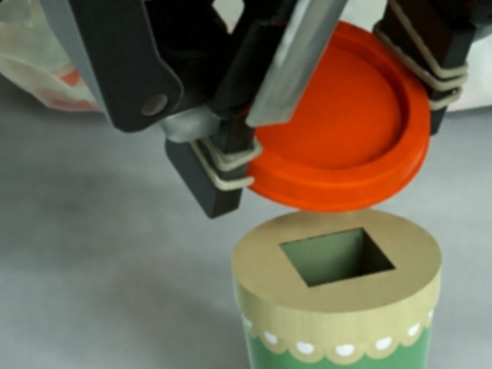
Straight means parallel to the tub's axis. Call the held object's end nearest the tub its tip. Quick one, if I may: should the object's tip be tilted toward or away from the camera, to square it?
Toward
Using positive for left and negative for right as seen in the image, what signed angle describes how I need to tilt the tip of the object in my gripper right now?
-12°
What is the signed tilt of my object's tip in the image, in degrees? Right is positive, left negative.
-12°
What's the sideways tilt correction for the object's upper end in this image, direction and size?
Left, 12°
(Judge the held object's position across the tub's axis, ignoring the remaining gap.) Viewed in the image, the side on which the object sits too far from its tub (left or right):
Left
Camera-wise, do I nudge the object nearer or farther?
nearer
